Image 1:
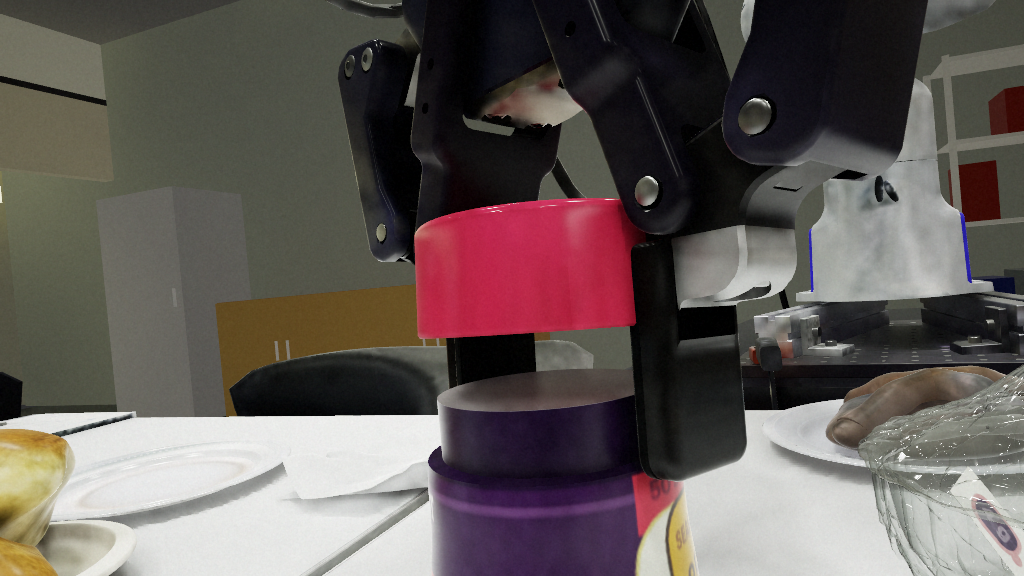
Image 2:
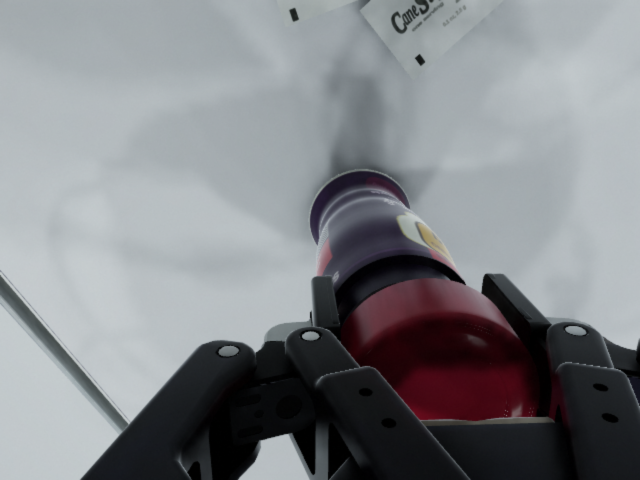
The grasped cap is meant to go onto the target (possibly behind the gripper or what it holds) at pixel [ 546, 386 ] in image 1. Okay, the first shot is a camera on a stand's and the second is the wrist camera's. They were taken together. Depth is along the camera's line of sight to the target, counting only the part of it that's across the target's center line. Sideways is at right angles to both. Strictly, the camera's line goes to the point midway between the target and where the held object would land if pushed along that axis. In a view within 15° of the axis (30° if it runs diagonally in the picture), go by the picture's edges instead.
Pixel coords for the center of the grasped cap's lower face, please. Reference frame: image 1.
(550, 329)
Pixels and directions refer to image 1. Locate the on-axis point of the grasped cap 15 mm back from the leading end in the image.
(545, 252)
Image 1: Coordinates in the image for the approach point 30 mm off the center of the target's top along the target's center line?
(531, 231)
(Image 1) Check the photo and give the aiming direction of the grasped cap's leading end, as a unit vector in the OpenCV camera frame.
[0.07, 1.00, -0.06]
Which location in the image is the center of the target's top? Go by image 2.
(408, 343)
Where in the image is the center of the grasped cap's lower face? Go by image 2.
(422, 361)
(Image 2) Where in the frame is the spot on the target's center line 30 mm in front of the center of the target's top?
(434, 411)
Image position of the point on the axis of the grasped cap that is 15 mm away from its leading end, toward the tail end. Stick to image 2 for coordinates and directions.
(434, 393)
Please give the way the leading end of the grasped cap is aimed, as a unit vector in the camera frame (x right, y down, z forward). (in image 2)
[-0.03, -0.32, 0.95]
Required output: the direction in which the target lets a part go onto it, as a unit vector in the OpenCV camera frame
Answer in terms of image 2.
[-0.07, -0.38, 0.92]
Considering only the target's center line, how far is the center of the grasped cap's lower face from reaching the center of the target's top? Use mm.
11 mm
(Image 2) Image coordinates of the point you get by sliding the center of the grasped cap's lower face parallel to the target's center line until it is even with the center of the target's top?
(413, 339)
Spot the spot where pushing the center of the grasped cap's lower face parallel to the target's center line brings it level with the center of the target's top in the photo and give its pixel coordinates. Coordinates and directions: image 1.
(556, 386)
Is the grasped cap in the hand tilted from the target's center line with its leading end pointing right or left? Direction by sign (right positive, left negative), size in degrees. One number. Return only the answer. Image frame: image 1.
-1.2
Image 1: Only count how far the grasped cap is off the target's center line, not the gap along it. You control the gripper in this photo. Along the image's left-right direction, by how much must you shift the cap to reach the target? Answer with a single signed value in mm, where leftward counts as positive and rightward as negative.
+2 mm
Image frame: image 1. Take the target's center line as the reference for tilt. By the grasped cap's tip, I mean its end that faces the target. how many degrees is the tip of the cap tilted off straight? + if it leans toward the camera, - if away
+4.1°
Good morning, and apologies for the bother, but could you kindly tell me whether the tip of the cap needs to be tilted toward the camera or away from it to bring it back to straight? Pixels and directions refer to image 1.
Away
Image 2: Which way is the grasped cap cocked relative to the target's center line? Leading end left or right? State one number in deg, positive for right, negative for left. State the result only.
0.6
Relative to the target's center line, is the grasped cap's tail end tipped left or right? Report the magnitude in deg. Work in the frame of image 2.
0.6° left
